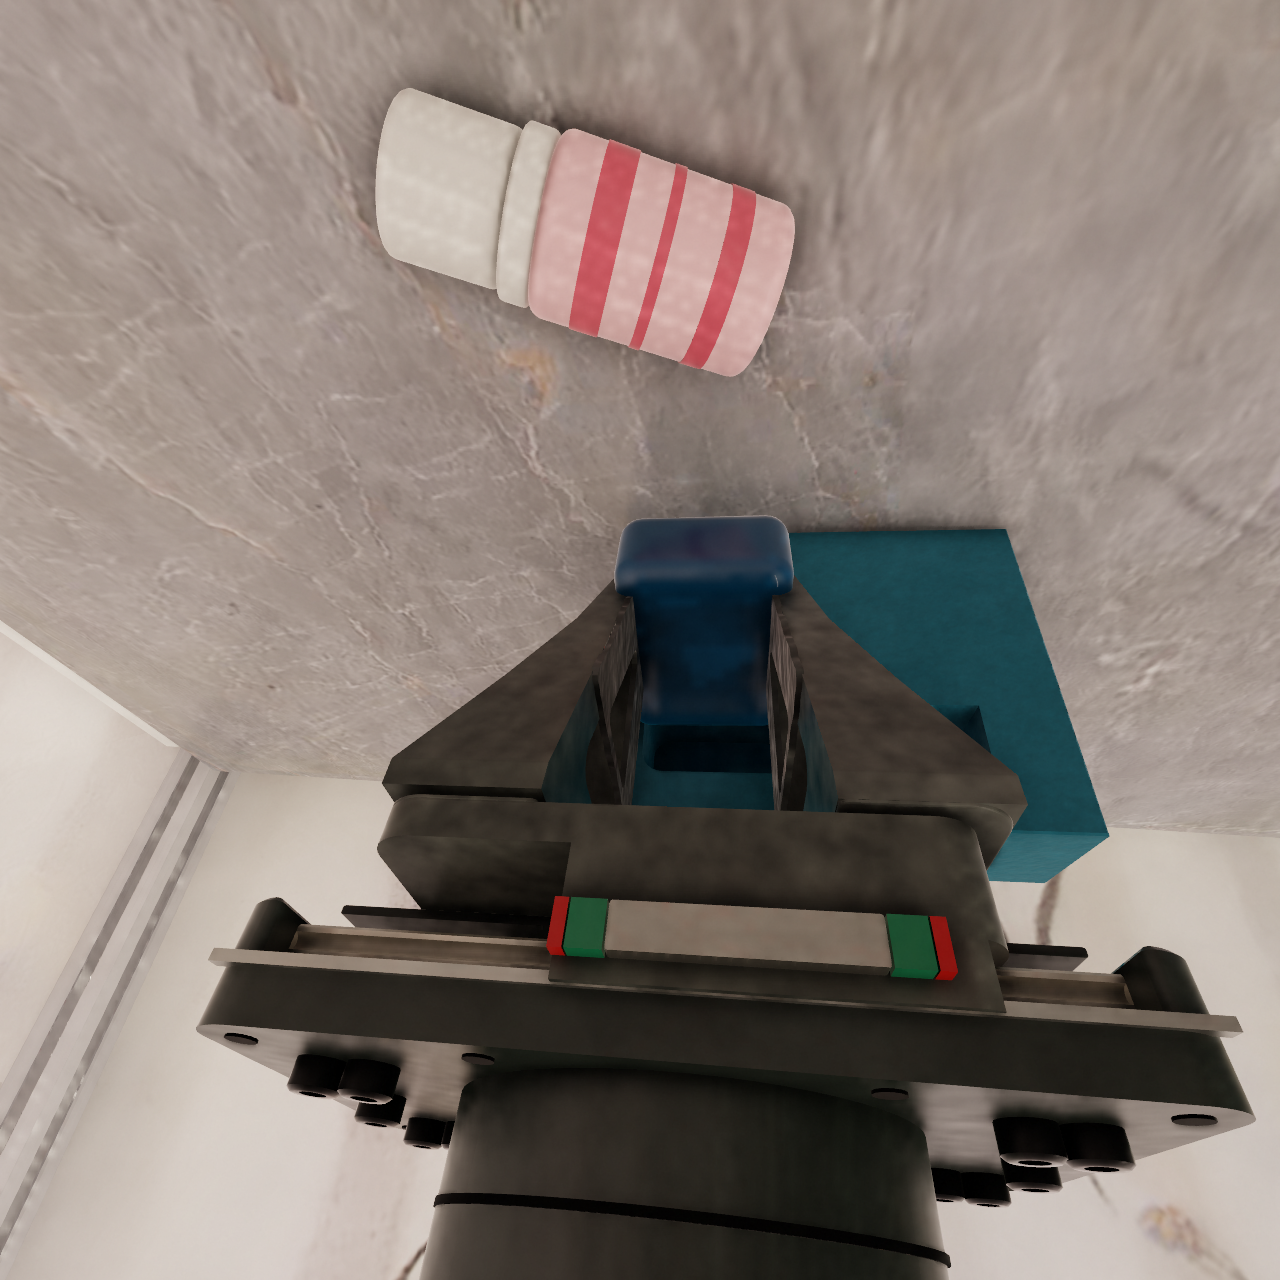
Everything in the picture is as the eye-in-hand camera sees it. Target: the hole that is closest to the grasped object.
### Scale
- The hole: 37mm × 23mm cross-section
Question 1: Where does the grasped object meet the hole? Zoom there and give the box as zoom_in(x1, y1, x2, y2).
zoom_in(470, 490, 880, 900)
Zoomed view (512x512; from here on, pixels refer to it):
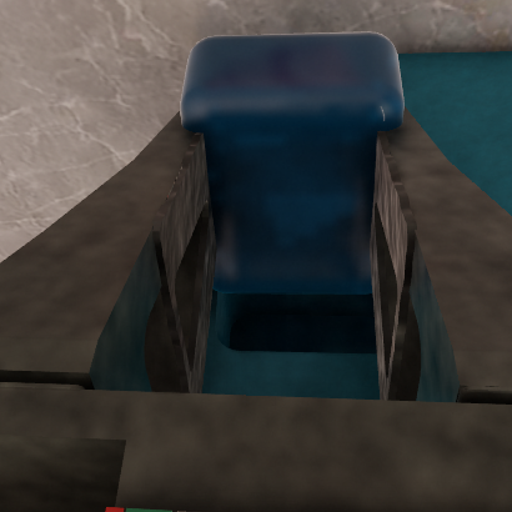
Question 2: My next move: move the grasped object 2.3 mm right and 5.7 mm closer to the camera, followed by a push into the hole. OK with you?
Not yet. Tilt the grasped object's tail end 11° closer to the camera, pivoting on its leading end. Then make that move, and slide it straight in.
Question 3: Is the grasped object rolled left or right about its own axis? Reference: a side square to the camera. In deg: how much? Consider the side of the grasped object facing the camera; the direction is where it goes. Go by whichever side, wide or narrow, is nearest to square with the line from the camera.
left, 1°
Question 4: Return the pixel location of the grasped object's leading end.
x=294, y=261
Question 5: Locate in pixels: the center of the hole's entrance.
x=307, y=300
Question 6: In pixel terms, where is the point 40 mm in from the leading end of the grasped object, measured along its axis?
x=291, y=106
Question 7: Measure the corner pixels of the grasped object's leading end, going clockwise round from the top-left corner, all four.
x=217, y=227, x=375, y=227, x=380, y=299, x=210, y=298
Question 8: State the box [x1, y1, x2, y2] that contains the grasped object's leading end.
[210, 227, 380, 299]
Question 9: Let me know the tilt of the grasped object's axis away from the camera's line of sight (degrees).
41°
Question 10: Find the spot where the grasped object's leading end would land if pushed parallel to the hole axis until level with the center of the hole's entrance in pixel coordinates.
x=295, y=275
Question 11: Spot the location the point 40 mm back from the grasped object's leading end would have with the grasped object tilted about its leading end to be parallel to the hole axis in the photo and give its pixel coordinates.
x=291, y=139
